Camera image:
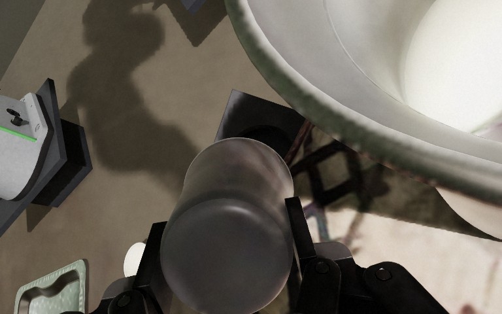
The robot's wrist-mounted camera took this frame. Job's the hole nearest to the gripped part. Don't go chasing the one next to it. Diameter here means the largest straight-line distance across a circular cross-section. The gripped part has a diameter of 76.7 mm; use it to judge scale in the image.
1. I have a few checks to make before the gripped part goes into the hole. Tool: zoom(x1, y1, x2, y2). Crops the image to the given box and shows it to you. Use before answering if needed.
zoom(150, 90, 370, 310)
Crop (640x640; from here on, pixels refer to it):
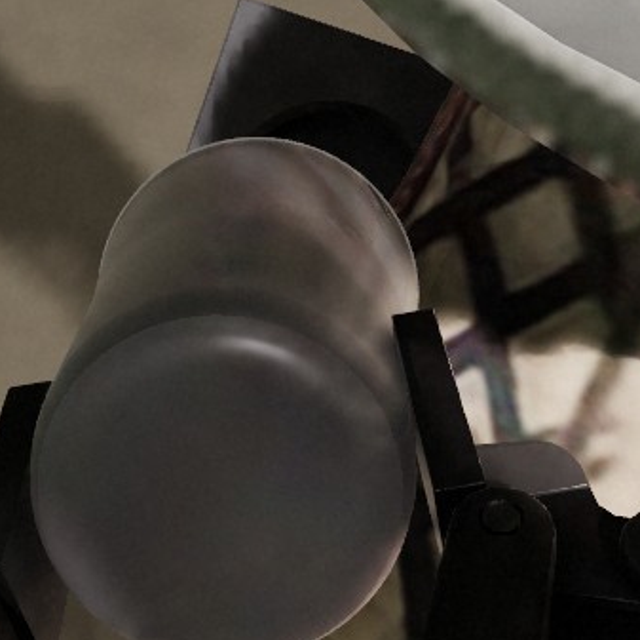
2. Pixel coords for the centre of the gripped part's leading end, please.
[258, 296]
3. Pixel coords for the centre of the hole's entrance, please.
[329, 210]
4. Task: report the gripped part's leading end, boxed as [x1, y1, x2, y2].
[99, 137, 417, 449]
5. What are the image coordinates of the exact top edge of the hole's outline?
[329, 100]
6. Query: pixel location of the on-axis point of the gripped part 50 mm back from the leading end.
[245, 361]
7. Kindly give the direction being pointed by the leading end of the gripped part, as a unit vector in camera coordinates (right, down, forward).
[0.01, -0.14, 0.99]
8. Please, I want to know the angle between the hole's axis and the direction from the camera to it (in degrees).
1°
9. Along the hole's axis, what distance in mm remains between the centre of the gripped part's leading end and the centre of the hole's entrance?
Unclear from nearly end-on: roughly 105 to 140 mm. A side view would settle it.
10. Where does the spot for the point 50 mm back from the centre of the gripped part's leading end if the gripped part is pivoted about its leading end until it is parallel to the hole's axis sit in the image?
[236, 316]
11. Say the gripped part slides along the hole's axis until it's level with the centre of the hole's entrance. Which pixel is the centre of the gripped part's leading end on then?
[283, 273]
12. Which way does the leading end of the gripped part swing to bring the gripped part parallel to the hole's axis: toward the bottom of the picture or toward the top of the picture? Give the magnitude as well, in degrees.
down, 10°
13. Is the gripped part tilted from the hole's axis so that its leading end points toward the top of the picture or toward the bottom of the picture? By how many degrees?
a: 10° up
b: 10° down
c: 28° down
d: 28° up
a
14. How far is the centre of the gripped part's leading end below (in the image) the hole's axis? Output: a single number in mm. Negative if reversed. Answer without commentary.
+22.1
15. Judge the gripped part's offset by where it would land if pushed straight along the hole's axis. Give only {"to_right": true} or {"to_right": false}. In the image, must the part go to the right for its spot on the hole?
{"to_right": true}
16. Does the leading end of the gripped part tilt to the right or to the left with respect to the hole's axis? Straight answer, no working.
left
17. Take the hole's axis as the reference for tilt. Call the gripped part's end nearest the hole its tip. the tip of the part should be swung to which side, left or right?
right
